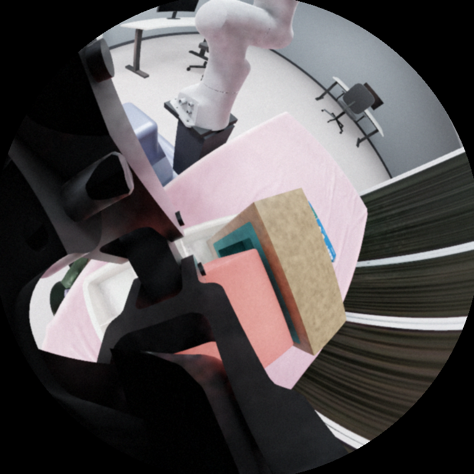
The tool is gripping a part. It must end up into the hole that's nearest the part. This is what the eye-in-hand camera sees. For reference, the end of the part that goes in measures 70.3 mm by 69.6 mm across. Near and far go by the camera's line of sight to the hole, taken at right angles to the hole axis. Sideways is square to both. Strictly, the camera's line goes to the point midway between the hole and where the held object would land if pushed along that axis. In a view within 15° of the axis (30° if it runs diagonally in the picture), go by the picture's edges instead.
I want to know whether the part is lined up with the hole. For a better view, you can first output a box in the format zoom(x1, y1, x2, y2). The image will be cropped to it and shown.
zoom(150, 170, 340, 360)
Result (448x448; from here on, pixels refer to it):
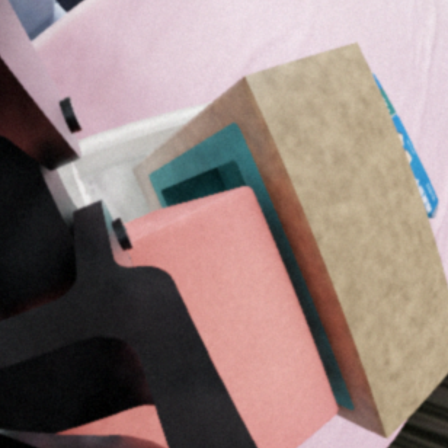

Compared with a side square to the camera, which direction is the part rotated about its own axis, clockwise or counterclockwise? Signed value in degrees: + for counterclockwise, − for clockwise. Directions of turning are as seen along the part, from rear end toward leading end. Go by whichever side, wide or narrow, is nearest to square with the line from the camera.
-20

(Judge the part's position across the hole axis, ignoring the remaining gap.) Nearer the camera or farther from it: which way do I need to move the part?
Farther from it.

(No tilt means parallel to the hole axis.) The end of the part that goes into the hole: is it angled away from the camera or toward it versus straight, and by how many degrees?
Away from the camera, 4°

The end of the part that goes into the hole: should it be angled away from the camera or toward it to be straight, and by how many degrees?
Toward the camera, 4°

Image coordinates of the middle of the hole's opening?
(230, 273)

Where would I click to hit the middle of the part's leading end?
(235, 297)

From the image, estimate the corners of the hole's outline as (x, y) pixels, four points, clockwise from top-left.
(160, 190), (235, 159), (329, 384), (227, 336)

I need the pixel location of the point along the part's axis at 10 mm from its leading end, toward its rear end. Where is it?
(210, 312)

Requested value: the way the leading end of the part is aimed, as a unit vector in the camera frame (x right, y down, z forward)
[0.82, -0.33, 0.47]

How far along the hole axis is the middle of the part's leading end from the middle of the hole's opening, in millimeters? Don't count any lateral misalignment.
5.5 mm

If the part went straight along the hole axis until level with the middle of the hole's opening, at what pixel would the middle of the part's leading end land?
(249, 289)
